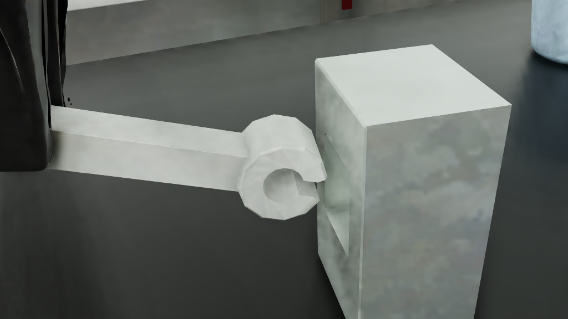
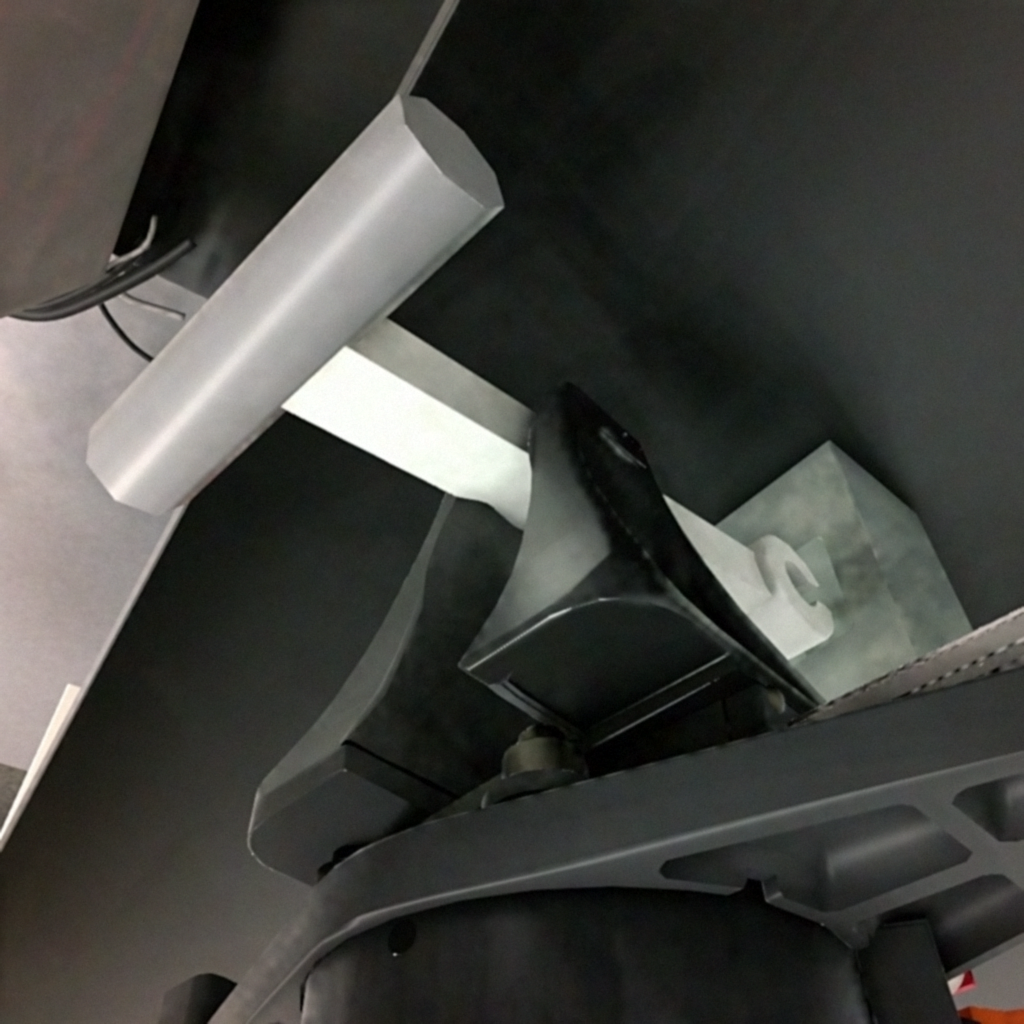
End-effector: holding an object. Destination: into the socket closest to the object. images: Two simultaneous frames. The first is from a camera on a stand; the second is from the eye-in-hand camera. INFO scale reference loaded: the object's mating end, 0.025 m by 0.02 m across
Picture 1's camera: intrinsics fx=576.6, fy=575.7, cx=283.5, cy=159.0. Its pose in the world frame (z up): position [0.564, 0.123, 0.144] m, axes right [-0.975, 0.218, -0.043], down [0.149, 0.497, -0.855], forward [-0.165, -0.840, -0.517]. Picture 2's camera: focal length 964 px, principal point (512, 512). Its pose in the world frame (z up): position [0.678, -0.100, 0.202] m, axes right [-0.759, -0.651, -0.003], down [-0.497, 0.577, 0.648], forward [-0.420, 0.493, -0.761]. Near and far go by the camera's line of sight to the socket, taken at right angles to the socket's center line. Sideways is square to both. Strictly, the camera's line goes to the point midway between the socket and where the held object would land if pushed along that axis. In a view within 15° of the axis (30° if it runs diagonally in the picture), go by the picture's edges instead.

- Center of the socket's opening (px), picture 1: (336, 194)
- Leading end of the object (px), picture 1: (318, 172)
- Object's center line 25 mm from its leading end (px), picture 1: (236, 161)
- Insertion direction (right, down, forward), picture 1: [0.98, -0.15, 0.16]
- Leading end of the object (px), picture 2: (788, 621)
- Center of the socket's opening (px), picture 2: (792, 607)
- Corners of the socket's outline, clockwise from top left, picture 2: (739, 590), (820, 533), (854, 627), (762, 684)
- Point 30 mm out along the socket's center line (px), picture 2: (707, 546)
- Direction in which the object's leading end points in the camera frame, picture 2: [0.67, 0.35, 0.65]
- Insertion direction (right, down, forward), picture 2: [0.76, 0.50, 0.42]
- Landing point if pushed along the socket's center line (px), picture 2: (803, 631)
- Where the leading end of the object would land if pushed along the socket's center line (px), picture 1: (335, 169)

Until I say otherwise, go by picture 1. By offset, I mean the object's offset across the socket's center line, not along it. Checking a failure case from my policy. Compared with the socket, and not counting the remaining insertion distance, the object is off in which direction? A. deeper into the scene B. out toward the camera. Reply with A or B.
B

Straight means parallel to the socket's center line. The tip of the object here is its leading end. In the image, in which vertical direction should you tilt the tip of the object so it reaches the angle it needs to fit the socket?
Up

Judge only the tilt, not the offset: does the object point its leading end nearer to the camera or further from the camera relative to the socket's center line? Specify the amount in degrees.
5° further

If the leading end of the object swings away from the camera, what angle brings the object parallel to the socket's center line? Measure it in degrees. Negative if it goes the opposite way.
-5

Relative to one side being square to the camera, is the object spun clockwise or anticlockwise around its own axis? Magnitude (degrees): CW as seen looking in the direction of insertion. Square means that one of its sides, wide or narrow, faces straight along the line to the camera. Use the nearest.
30° clockwise
